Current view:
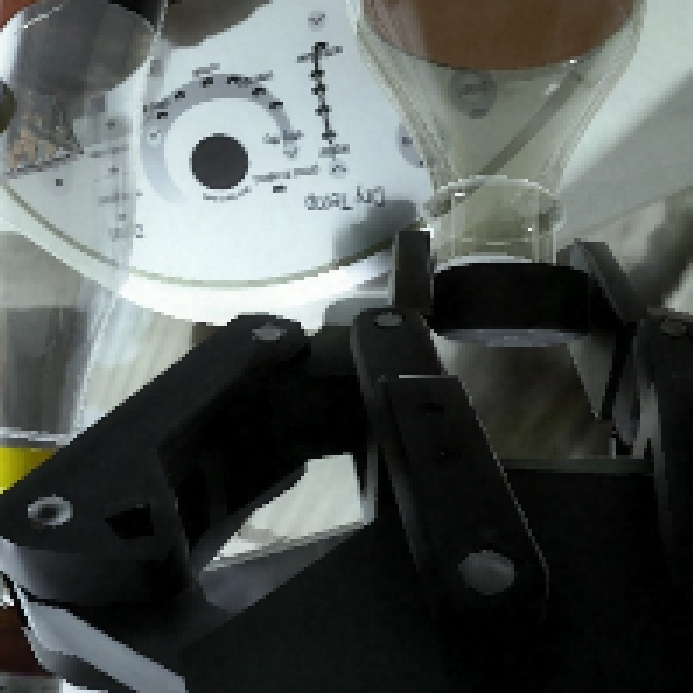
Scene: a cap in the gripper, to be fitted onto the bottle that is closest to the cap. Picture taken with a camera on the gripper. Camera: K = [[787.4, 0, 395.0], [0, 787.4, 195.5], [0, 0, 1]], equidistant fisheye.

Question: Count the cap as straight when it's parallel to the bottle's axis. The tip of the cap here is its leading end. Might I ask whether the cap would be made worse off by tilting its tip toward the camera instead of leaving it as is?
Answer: Yes

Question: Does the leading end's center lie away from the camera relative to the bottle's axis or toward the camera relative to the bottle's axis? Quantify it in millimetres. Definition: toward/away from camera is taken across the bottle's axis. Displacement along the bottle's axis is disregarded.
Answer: Can't tell exactly from this view: somewhere between 8 mm toward and 3 mm away. A closer look or another angle would help.

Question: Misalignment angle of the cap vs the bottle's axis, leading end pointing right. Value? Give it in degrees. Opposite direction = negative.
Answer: -0.2

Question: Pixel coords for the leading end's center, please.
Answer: [512, 277]

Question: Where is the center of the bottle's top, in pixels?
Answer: [492, 273]

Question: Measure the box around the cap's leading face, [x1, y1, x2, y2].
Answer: [434, 260, 590, 291]

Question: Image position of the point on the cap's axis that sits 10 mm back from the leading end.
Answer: [511, 328]

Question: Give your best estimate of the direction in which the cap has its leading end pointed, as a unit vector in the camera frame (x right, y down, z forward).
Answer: [0.05, -0.95, 0.29]

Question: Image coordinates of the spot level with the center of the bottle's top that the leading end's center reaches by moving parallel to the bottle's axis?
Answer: [512, 269]
